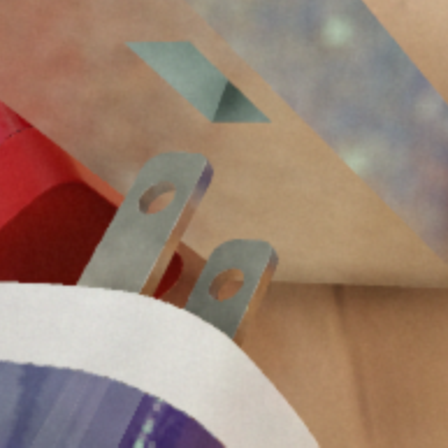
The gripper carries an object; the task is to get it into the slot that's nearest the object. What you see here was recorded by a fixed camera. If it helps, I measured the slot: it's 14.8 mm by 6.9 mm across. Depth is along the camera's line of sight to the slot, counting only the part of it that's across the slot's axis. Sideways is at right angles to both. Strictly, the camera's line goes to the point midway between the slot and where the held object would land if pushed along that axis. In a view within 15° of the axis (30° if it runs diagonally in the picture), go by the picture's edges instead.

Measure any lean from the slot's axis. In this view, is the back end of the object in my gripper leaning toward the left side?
Yes
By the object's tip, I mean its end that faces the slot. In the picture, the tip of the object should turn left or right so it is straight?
left
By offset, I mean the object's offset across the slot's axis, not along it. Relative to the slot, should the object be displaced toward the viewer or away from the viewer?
Away from the viewer
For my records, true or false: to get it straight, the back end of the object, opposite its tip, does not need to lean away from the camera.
False
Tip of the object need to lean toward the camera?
Yes
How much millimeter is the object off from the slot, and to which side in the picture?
5 mm to the right
